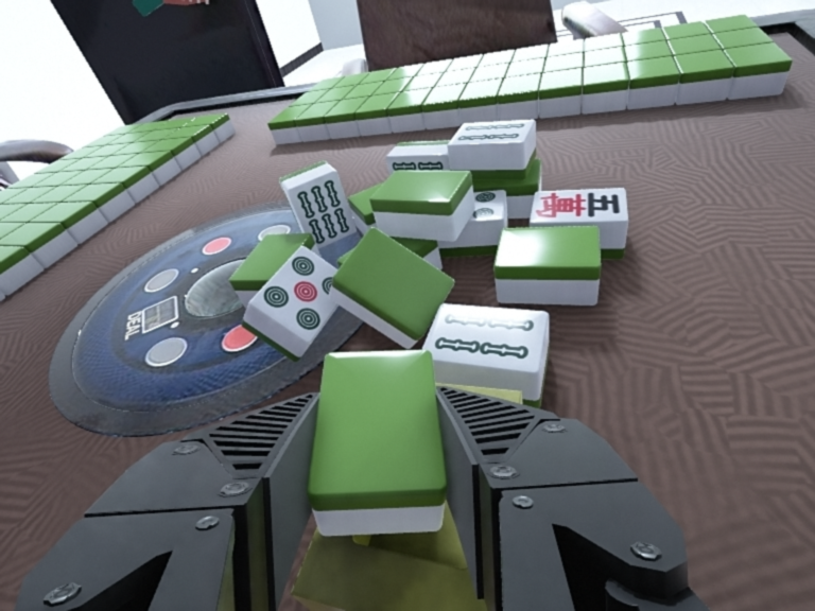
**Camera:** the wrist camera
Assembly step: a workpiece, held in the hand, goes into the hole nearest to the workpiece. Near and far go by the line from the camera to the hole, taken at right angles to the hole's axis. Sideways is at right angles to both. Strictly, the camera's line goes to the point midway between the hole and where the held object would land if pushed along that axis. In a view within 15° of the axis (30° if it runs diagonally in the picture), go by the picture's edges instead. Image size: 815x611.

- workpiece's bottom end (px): (381, 456)
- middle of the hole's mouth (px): (427, 473)
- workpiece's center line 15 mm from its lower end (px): (379, 430)
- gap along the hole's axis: 7.0 mm
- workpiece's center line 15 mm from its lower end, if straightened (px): (369, 431)
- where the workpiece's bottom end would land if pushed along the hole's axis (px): (386, 467)
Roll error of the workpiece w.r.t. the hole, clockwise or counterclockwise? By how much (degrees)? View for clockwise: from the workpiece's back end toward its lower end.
18 deg counterclockwise
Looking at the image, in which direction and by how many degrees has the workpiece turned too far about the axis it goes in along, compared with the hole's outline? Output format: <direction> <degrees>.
counterclockwise 18
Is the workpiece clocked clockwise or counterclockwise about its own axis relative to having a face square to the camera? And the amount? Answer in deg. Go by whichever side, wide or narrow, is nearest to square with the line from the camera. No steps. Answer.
4 deg clockwise
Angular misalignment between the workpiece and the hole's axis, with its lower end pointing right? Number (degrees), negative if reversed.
-11
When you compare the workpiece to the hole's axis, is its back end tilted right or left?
right
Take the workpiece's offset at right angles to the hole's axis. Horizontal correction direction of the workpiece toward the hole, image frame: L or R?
R
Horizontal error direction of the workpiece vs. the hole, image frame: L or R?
L
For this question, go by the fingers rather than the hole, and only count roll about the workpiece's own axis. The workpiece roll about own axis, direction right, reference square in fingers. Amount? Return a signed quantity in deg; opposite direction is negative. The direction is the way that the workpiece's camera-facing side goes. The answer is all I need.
-1
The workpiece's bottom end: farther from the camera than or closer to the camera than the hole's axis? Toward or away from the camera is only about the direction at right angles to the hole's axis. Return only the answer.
farther
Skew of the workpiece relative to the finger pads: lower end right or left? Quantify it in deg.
0 deg
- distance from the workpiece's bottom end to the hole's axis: 14.7 mm
